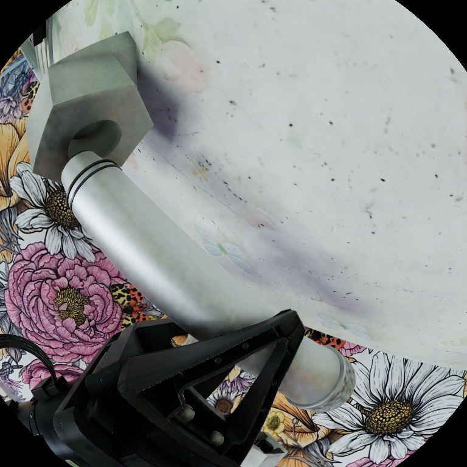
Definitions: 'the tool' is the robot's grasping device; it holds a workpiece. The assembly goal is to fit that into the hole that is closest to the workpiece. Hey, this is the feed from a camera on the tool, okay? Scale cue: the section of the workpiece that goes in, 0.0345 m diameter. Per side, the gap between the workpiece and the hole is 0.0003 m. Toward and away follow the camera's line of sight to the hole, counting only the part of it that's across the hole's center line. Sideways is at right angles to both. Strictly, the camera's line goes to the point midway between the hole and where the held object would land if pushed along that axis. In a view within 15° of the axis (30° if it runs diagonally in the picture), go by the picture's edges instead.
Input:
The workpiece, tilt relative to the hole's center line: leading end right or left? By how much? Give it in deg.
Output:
12° left

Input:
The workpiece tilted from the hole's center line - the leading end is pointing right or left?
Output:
left

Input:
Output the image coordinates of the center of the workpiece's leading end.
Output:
(78, 168)

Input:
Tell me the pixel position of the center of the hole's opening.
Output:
(95, 143)

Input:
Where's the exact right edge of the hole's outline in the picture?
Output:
(121, 131)

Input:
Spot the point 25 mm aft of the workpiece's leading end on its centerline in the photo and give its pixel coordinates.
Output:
(101, 197)

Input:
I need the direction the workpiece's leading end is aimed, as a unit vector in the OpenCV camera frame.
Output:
[-0.71, -0.69, -0.13]

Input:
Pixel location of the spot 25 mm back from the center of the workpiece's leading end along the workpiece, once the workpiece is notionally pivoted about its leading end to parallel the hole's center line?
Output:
(93, 203)

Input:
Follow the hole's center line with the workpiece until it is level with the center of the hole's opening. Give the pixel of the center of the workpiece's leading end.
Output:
(73, 155)

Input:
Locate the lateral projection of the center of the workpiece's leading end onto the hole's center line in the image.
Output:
(101, 155)
